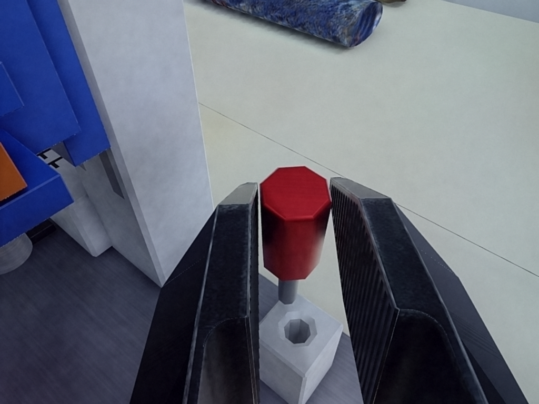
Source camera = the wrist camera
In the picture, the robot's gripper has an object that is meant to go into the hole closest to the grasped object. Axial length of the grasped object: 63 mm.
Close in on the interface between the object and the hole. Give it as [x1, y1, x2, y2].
[200, 220, 360, 380]
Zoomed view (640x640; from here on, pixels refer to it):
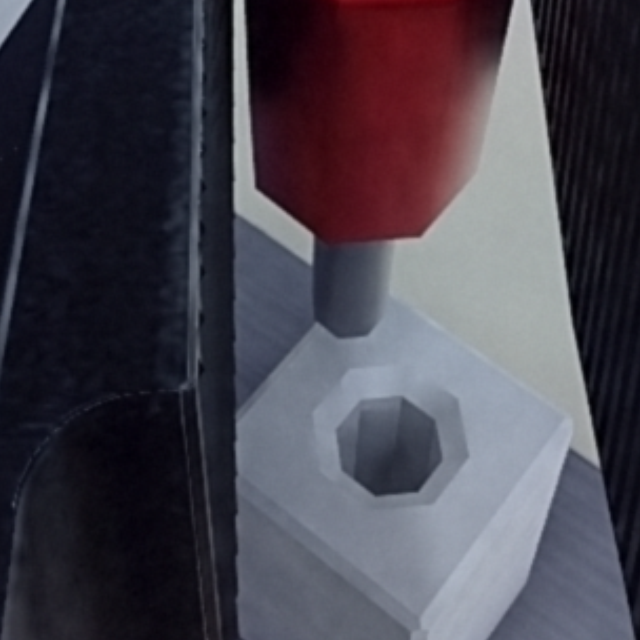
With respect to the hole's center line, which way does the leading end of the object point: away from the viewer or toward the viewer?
Away
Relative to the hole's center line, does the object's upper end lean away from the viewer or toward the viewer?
Toward
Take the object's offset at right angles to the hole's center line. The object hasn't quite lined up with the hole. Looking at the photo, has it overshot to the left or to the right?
It has overshot to the left.
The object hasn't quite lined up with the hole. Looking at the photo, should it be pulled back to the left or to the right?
It should be pulled back to the right.
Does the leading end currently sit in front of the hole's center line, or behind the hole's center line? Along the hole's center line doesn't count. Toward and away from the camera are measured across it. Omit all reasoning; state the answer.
Behind
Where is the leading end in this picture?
[346, 325]
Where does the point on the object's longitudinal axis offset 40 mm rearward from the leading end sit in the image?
[364, 95]
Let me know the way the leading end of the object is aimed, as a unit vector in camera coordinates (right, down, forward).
[0.01, 0.58, 0.81]
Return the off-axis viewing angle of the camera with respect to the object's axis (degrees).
21.3°
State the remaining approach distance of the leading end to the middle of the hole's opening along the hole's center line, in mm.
7.8 mm
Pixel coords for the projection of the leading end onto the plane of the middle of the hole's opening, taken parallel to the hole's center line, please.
[343, 369]
